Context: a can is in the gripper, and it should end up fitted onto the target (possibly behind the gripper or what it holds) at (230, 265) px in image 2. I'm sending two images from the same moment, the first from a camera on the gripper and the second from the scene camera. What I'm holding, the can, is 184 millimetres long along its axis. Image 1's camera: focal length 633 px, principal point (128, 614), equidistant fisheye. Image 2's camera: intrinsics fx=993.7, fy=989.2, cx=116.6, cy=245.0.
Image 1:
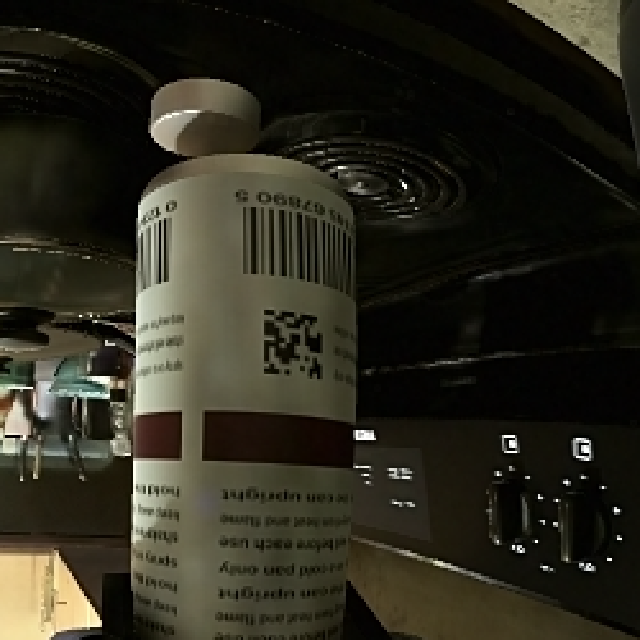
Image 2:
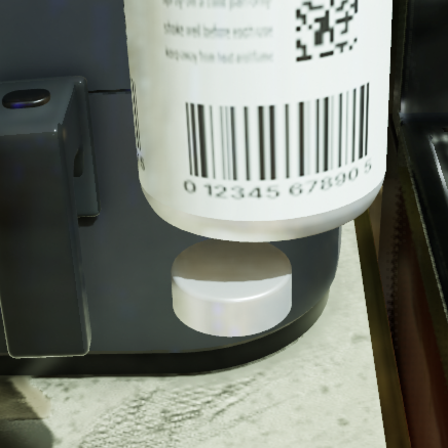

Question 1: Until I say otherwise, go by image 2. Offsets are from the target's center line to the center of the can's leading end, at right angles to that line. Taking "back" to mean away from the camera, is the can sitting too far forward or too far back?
too far back
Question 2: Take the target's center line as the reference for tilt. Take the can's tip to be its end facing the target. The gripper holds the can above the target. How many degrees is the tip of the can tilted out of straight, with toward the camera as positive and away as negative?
+3°
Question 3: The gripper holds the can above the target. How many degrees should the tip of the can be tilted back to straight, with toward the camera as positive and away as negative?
-3°
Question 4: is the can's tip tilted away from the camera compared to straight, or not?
no
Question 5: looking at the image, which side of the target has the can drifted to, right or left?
right
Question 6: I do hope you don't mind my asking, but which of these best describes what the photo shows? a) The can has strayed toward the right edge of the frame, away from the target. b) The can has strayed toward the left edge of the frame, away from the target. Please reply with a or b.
a
